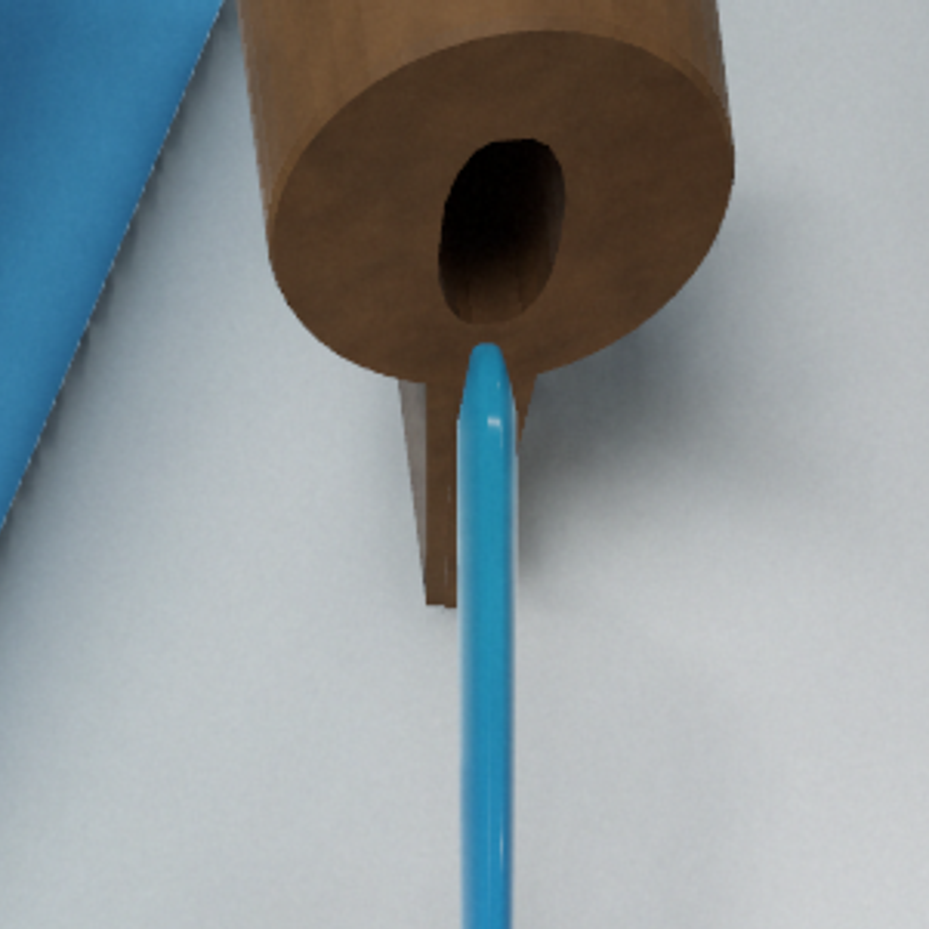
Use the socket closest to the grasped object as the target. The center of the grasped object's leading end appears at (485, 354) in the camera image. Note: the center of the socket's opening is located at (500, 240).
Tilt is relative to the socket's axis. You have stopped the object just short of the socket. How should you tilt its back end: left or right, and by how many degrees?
Right, 8.0°

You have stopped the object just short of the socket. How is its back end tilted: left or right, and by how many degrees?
Left, 8.0°

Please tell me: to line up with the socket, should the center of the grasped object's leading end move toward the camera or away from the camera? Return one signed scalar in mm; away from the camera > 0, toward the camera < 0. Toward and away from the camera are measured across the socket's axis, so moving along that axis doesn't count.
4

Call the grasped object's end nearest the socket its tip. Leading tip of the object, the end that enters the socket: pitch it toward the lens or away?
Away

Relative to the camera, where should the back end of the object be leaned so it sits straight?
Toward the camera

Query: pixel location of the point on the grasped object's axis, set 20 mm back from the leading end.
(485, 673)

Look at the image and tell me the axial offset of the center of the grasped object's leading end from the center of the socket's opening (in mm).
10

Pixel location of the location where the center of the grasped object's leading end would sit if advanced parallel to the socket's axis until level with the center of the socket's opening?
(466, 197)

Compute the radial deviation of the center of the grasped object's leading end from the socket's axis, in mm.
5
